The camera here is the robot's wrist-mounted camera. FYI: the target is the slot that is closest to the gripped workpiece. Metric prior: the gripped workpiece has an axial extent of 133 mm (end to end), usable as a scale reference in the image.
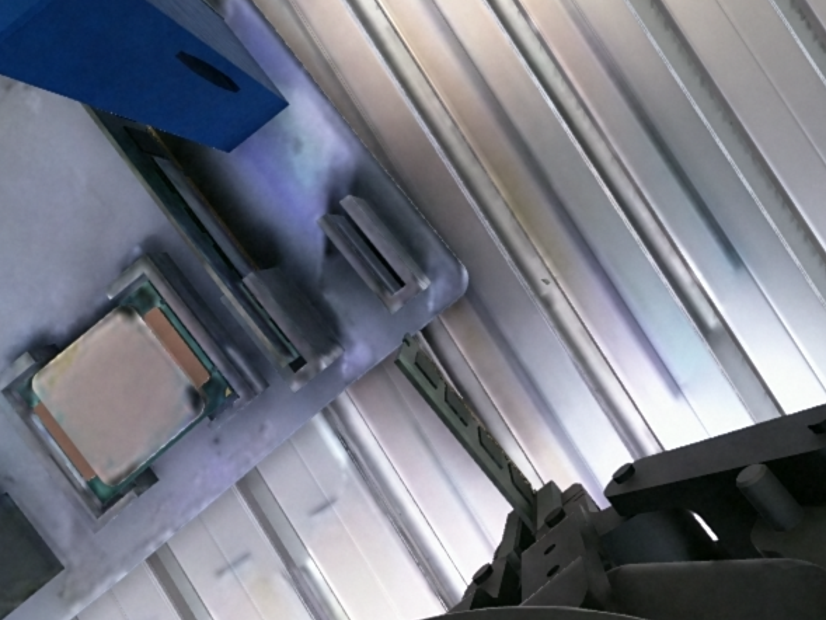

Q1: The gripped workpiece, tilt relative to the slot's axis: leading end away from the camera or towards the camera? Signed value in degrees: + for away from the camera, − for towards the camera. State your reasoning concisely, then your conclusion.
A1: Leading end at (401, 345)
50 mm back along its center line: (514, 483)
If it were straight, that would be at (513, 489)
The difference has a component of 3.9 px away from the camera
At about 1.45 px/mm, that's 3.9 / 1.45 = 2.7 mm
Its rear end leans asin(2.7 / 50) = 3° that way, so its leading end points towards the camera
Answer: -3
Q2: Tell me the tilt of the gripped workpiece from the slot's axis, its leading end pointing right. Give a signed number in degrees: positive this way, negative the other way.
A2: -1
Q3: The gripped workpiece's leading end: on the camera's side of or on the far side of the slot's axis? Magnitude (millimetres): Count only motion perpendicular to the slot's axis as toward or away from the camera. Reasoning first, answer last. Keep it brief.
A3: Leading end at (401, 345), slot at (211, 74)
Gap along the axis ≈ 82.5 mm
Pushed straight in, it lands at (220, 112)
Its miss has a component of 37.2 px away from the camera
Scale that way ≈ 1.82 px/mm
Offset = 37.2 / 1.82 = 20.4 mm
Answer: Far side, 20.4 mm
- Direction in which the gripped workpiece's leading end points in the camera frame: [-0.63, -0.78, -0.03]
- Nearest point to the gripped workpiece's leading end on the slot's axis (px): (418, 340)
